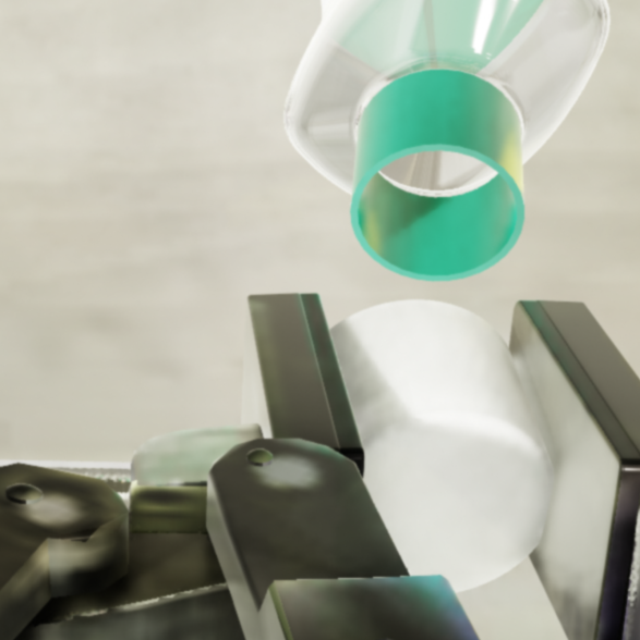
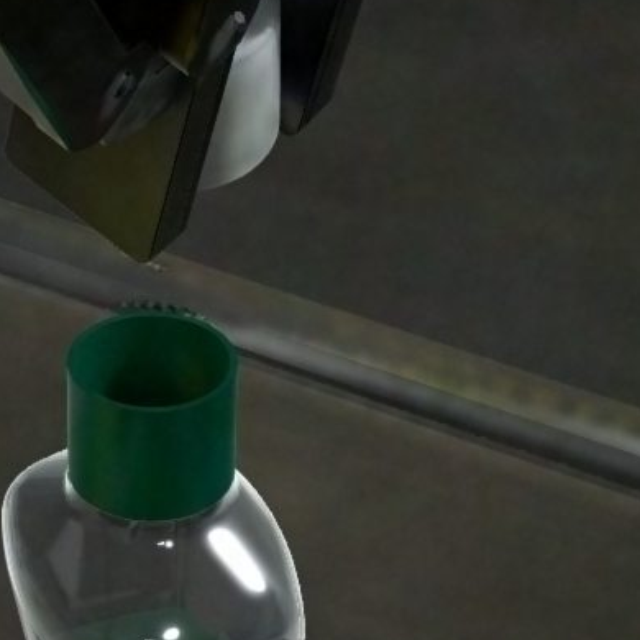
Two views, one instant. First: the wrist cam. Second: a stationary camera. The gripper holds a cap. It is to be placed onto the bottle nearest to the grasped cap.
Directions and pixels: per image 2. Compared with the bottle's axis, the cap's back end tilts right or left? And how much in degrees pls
1.3° left
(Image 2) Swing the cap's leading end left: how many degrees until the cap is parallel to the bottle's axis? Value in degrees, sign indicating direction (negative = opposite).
1.3
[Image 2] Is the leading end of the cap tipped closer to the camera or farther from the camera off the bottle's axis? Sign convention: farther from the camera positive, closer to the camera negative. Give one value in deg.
12.4
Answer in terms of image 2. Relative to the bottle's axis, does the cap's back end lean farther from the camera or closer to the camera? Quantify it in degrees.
12.4° closer
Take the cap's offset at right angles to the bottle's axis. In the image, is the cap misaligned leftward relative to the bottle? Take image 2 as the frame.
No
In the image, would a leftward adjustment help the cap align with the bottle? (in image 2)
Yes
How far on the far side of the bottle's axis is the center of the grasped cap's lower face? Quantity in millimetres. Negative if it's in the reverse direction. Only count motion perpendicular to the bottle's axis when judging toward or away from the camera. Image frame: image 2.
2
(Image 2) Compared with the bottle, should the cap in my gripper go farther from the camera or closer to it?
It should go closer to the camera.
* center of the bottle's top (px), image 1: (436, 215)
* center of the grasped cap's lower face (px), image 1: (403, 391)
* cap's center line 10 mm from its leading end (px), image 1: (420, 452)
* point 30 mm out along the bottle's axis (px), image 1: (431, 387)
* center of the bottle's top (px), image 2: (152, 360)
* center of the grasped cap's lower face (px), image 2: (178, 121)
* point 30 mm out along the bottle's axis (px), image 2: (154, 145)
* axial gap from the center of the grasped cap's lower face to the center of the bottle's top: 32 mm
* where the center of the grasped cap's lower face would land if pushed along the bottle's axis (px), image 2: (174, 352)
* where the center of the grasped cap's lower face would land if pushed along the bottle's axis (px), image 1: (412, 205)
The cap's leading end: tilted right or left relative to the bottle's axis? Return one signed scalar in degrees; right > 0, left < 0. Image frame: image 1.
-11.2
